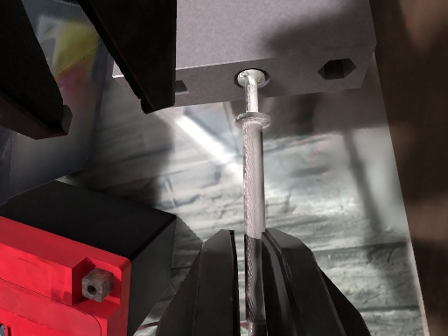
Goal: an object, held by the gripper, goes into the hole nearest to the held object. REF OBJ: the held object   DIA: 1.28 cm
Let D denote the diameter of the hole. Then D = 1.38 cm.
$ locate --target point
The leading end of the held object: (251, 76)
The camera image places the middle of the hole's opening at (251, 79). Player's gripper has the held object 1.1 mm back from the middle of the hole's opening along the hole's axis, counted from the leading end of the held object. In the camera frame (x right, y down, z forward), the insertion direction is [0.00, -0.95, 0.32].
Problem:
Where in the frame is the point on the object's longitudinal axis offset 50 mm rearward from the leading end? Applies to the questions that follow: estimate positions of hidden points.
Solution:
(254, 211)
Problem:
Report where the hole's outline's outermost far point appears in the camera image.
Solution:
(251, 89)
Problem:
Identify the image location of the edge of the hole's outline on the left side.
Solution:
(233, 80)
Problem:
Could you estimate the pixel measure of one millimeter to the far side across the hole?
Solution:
1.5
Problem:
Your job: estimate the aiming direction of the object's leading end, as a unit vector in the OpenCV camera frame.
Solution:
[0.00, -0.96, 0.26]
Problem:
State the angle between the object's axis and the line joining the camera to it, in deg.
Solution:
59°
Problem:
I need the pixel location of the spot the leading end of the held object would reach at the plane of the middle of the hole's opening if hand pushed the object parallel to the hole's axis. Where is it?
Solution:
(251, 74)
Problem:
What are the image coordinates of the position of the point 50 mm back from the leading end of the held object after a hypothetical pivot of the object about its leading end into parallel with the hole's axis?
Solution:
(255, 209)
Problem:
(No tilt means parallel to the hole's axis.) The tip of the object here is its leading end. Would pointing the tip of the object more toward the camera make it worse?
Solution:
Yes
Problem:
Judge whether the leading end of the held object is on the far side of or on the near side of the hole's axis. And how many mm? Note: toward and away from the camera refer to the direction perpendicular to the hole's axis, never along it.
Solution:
Near side, 3 mm
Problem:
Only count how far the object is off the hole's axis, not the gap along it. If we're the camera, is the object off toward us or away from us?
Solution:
toward us
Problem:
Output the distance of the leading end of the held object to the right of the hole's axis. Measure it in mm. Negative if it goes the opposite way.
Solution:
0
